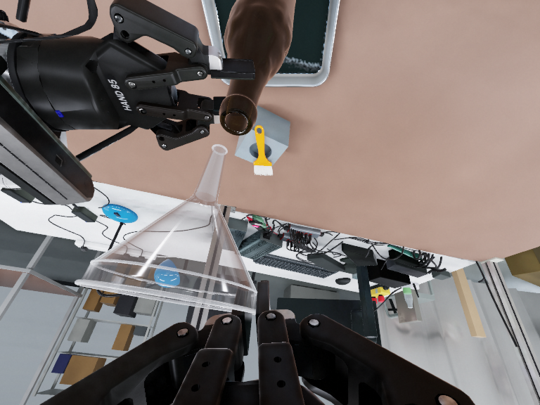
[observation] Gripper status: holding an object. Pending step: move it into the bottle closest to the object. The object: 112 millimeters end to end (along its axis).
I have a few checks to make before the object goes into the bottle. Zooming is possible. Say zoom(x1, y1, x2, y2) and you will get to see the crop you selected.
zoom(160, 70, 300, 210)
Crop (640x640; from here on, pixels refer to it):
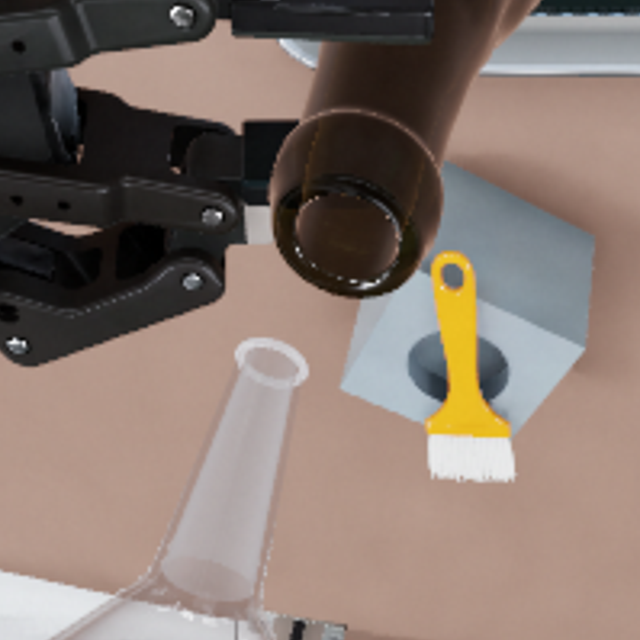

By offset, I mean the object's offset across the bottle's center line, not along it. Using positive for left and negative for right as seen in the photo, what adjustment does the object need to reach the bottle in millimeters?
-7 mm

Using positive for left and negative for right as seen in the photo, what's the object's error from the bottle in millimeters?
+7 mm

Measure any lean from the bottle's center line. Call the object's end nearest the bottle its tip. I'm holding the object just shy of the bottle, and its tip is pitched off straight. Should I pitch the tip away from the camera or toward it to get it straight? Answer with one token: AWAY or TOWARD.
AWAY

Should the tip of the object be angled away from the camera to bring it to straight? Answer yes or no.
yes

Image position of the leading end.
x=272, y=359

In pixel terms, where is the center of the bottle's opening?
x=346, y=241

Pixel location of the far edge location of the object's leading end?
x=267, y=379

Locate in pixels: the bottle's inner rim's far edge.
x=334, y=280

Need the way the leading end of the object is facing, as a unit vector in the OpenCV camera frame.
[0.15, -0.89, 0.44]

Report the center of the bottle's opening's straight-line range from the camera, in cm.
22.3 cm

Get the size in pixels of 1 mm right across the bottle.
5.4

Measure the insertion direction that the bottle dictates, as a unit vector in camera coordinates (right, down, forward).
[0.10, -0.83, 0.55]

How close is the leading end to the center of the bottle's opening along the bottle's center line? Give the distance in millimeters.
34 mm

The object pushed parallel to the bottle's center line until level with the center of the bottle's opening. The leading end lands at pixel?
x=311, y=228

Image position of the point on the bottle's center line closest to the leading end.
x=311, y=373

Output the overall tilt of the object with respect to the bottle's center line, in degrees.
7 deg
